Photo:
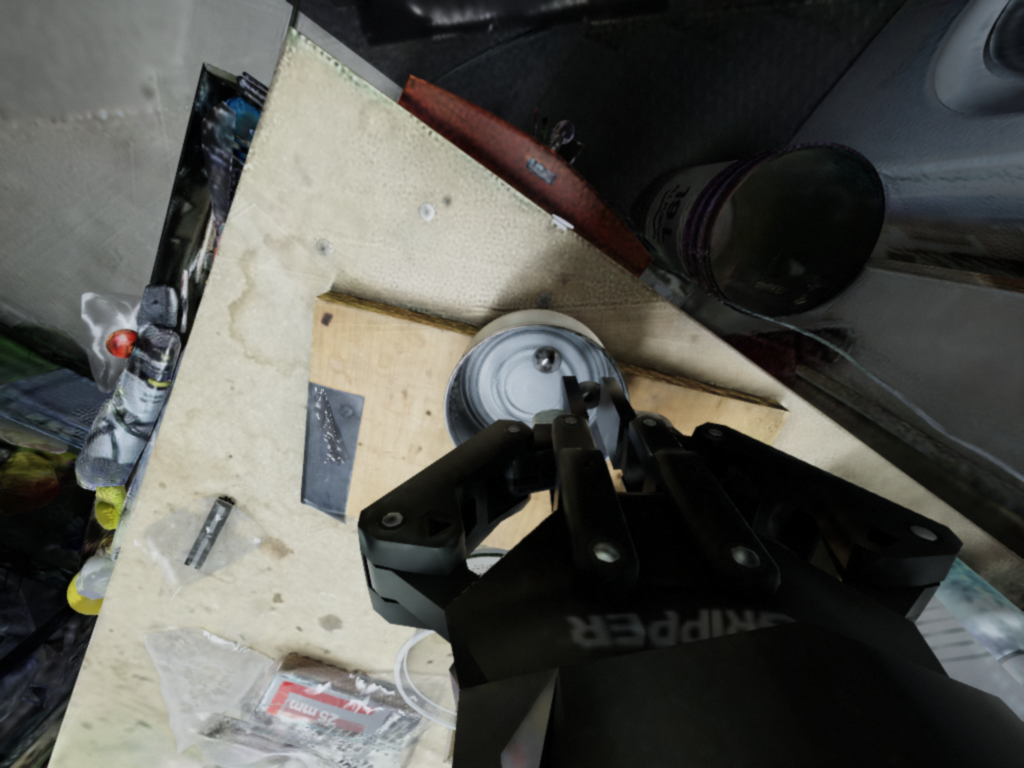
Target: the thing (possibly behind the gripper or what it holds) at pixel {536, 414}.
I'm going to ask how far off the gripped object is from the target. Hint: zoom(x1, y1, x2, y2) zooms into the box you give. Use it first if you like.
zoom(300, 70, 850, 620)
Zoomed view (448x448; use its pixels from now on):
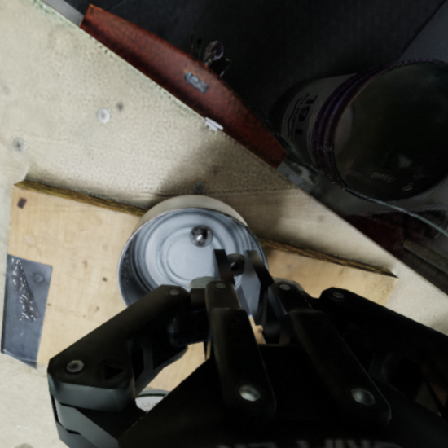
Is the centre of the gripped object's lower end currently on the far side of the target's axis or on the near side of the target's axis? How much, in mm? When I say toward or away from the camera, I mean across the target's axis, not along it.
8.8 mm to the near side
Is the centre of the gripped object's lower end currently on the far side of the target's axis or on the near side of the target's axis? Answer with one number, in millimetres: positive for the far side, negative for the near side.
-8.8
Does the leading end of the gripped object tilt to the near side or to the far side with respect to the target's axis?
near side
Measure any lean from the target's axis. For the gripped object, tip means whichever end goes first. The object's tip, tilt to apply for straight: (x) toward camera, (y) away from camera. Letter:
y
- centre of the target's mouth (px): [192, 280]
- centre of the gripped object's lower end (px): [233, 263]
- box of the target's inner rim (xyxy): [119, 209, 266, 339]
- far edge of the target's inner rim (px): [204, 339]
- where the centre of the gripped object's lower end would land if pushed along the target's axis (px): [232, 259]
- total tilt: 11°
